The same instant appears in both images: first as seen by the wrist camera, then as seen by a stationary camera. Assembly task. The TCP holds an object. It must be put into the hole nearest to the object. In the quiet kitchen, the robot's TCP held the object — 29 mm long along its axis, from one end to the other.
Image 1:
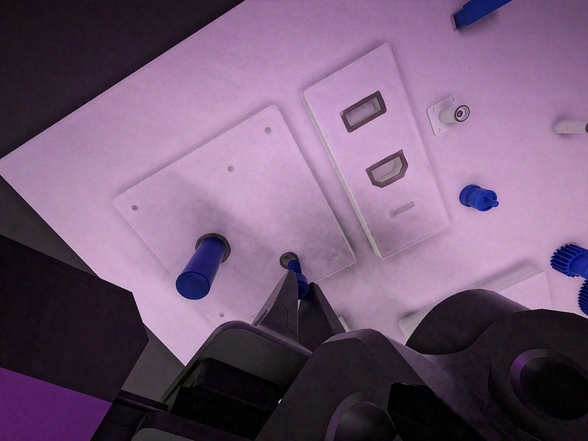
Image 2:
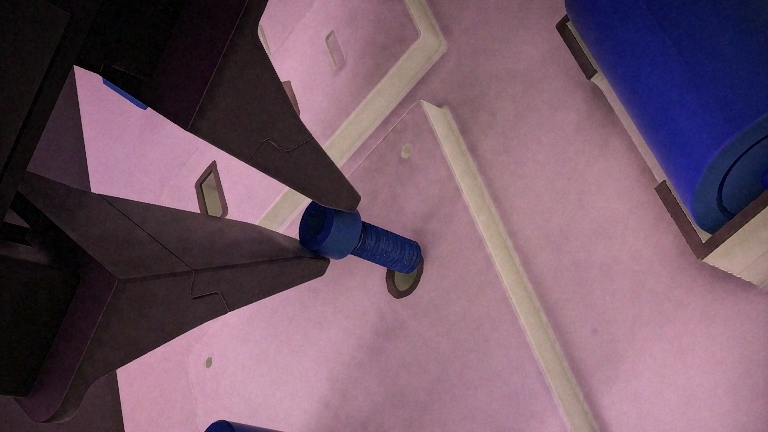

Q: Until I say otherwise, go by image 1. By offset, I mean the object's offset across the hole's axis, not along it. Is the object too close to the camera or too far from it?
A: Too far
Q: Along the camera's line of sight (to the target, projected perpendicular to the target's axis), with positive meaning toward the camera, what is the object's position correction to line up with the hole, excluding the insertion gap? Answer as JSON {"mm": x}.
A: {"mm": 3}
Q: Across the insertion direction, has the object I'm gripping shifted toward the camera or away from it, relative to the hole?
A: It has shifted away from the camera.
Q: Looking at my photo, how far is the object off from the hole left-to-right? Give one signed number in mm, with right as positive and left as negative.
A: +3 mm
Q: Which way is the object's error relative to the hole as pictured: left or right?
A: Right
